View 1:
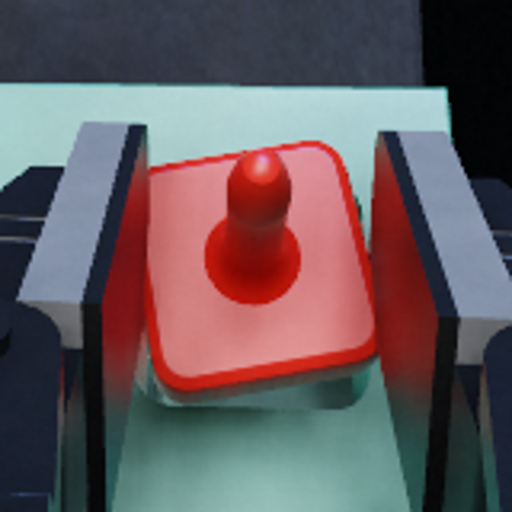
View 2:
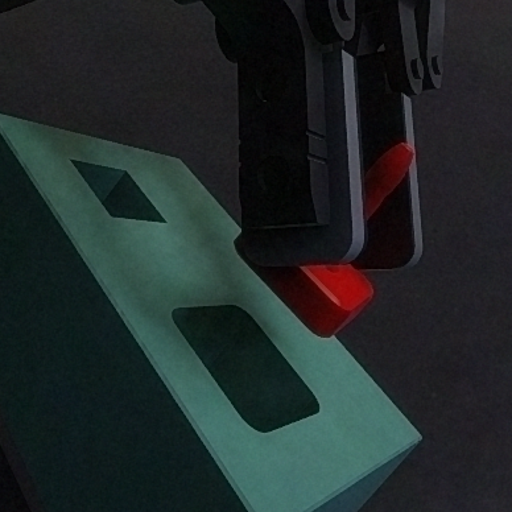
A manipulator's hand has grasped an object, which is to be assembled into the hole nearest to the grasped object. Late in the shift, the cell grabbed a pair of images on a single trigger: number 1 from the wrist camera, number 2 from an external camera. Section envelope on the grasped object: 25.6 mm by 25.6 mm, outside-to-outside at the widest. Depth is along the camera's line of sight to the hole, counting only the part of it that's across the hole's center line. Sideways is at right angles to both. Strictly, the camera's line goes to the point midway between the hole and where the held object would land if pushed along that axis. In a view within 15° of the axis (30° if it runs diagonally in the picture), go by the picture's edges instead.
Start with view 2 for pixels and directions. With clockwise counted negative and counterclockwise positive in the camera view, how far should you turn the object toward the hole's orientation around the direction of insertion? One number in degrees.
-11°

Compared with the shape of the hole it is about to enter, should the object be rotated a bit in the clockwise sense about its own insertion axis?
Yes

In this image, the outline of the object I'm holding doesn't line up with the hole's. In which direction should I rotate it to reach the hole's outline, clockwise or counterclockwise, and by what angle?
Clockwise, 11°.

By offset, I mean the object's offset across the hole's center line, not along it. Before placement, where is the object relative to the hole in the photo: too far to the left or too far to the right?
It's too far to the left.

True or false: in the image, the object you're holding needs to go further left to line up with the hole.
False

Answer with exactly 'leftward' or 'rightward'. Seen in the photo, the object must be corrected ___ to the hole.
rightward

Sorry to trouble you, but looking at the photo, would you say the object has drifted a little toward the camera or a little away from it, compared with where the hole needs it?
away

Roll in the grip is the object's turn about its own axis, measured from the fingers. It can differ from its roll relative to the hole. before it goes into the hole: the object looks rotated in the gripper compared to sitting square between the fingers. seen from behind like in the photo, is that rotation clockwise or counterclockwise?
counterclockwise

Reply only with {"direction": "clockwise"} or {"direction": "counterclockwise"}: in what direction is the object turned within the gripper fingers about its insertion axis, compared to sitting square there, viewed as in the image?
{"direction": "counterclockwise"}

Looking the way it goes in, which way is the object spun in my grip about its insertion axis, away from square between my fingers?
Counterclockwise
